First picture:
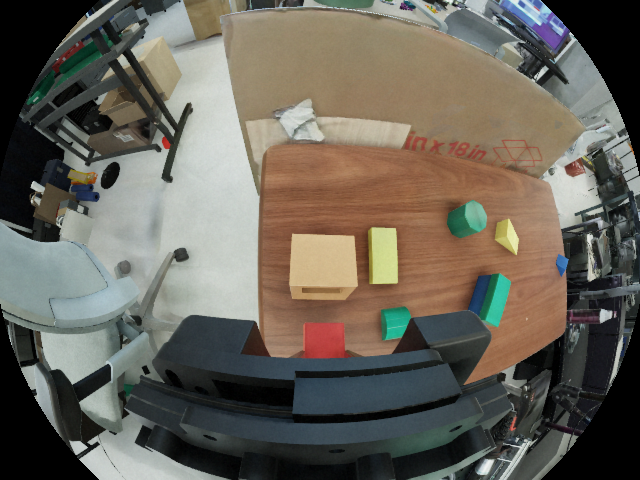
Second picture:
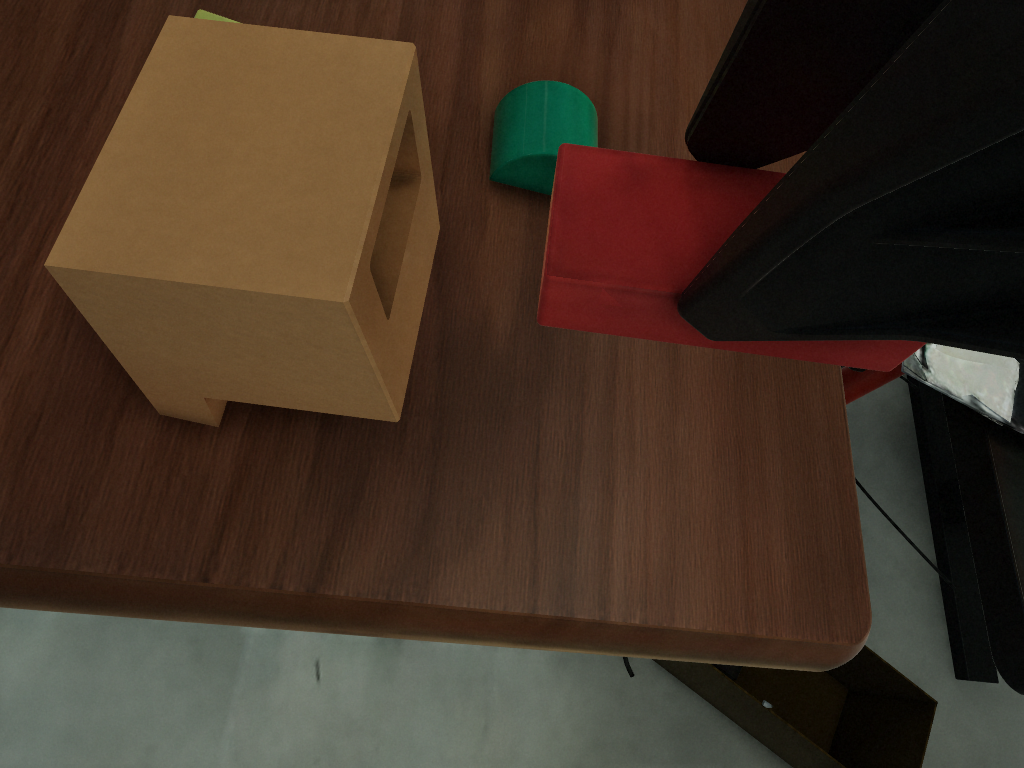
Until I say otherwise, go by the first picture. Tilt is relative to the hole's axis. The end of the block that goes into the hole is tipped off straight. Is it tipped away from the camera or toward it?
toward
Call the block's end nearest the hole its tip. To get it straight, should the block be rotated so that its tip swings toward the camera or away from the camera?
Away from the camera
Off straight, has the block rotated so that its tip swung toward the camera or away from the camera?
Toward the camera
